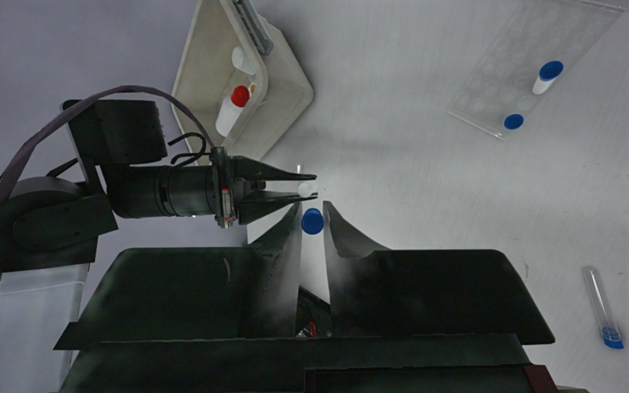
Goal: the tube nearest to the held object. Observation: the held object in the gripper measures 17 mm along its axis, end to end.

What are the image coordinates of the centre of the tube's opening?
[305, 190]

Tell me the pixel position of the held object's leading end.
[312, 215]

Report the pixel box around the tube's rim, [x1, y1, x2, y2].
[298, 182, 312, 197]

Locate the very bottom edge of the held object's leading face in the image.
[312, 223]

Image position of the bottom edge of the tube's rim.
[305, 197]

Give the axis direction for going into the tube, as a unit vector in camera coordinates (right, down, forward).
[0.07, -0.10, 0.99]

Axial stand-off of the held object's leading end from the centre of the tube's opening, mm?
Unclear from nearly end-on: probably 31 to 49 mm. A side view would settle it.

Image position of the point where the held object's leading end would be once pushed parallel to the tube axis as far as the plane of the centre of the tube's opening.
[316, 207]

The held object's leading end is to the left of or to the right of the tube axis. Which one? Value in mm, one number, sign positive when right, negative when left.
+9.1

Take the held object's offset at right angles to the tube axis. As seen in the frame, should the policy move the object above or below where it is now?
Above

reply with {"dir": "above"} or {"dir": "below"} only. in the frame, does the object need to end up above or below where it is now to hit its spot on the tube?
{"dir": "above"}

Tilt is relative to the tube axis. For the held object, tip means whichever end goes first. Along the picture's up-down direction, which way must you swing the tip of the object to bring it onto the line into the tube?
Downward

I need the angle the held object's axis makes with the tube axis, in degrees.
7
